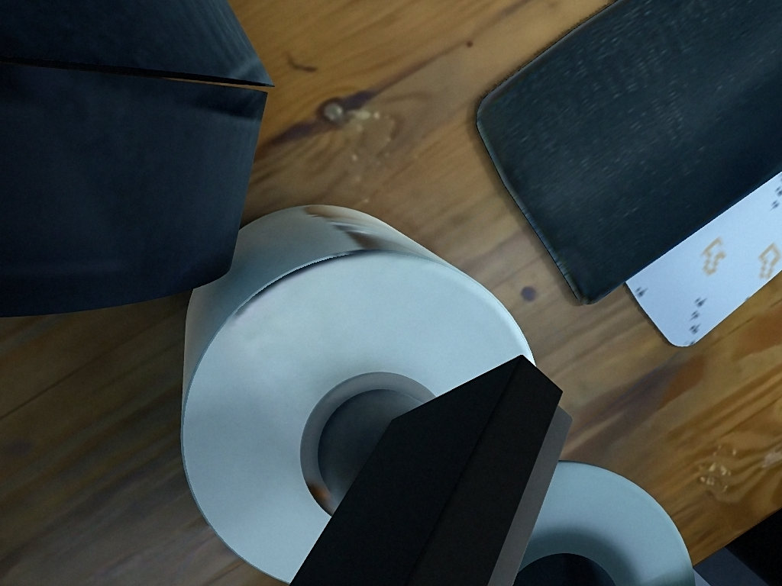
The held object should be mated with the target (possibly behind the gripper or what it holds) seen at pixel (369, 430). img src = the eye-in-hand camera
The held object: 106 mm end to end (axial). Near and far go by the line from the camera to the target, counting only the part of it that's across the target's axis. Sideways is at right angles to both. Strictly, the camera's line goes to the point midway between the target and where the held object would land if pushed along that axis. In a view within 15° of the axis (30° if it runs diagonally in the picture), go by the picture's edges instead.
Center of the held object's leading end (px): [377, 449]
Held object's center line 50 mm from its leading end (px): [432, 501]
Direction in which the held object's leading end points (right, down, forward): [-0.23, -0.01, 0.97]
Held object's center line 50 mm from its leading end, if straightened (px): [427, 555]
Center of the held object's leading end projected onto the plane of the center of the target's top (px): [360, 413]
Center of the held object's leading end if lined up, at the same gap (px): [387, 467]

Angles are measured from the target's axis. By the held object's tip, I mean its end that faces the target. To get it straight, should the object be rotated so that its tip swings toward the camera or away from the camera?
Toward the camera

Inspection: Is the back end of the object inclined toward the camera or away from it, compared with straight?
The back end is inclined 11.0° toward the camera.

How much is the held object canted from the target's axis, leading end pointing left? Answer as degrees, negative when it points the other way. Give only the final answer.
6.2

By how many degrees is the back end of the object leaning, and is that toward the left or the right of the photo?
6.2°, toward the right.

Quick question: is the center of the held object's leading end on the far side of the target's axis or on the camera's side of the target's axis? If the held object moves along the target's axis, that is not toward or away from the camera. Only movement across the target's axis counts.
Camera's side
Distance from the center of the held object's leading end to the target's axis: 6.0 mm
